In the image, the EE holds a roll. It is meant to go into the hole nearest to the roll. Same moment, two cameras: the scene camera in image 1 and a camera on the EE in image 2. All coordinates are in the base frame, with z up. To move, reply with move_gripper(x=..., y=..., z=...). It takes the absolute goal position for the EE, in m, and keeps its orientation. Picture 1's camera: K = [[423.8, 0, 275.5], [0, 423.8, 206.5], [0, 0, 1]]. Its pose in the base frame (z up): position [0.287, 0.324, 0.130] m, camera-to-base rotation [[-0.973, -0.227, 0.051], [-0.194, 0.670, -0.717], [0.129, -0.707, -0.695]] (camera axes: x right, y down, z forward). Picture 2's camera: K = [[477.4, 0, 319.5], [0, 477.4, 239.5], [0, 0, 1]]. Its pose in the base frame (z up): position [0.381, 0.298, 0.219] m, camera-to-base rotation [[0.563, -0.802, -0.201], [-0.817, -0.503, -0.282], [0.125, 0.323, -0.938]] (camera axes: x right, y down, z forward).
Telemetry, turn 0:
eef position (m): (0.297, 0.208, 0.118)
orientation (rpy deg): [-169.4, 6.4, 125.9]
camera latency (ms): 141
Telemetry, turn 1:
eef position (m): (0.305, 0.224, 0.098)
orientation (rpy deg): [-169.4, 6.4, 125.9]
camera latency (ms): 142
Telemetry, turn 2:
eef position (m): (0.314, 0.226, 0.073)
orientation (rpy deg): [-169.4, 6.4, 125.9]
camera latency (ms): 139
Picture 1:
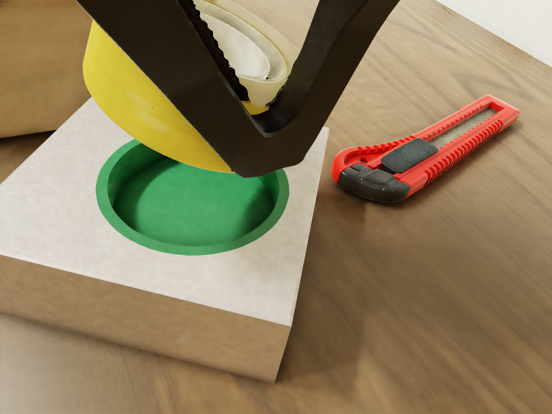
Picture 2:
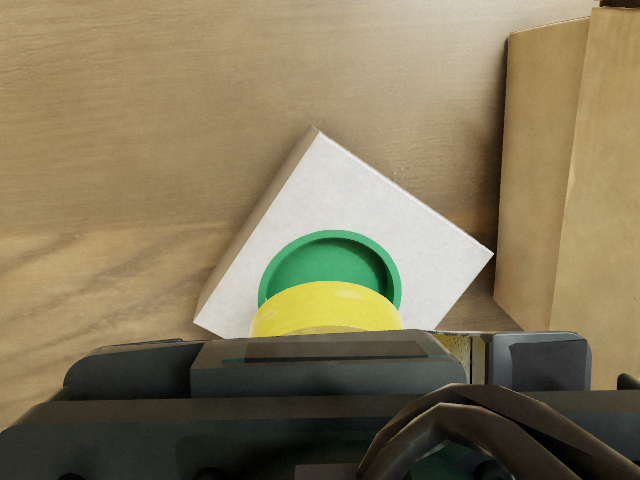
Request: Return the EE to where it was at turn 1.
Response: move_gripper(x=0.305, y=0.224, z=0.098)
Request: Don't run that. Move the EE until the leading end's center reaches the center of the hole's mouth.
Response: move_gripper(x=0.316, y=0.219, z=0.038)
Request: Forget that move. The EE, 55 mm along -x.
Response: move_gripper(x=0.259, y=0.226, z=0.073)
